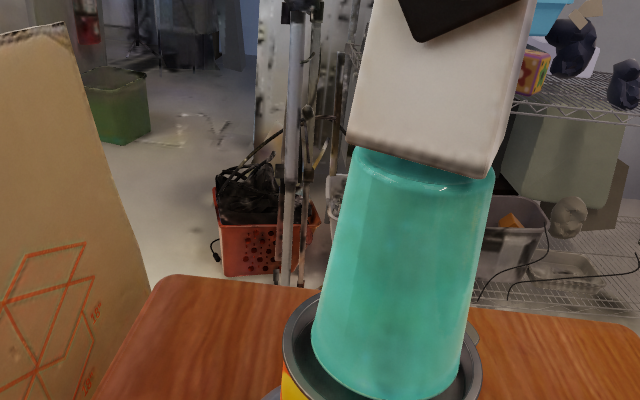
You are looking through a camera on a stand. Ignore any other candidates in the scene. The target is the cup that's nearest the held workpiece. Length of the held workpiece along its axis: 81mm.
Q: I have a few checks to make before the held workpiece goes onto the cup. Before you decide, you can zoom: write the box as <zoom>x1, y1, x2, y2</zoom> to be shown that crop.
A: <zoom>300, 0, 550, 250</zoom>
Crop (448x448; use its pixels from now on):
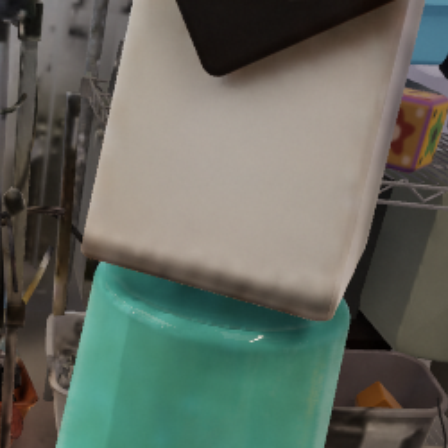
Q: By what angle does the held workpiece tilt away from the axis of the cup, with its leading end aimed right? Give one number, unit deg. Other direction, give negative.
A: -1
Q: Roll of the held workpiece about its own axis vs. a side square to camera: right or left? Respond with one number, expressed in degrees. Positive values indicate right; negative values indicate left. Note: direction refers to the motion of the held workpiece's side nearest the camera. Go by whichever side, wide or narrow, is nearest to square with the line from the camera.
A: -11
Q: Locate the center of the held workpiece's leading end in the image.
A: (230, 251)
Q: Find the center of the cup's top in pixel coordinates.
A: (222, 281)
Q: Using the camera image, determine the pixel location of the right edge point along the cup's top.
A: (352, 306)
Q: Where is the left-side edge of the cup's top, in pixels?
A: (99, 257)
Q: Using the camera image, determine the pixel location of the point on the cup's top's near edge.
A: (211, 331)
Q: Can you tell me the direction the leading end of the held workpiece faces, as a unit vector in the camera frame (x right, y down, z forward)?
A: [-0.11, 0.87, 0.48]
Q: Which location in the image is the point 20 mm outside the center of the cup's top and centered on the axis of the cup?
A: (250, 149)
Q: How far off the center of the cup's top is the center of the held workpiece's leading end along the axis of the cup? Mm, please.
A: 4.7 mm
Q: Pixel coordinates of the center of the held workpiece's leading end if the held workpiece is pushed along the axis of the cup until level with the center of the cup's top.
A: (223, 280)
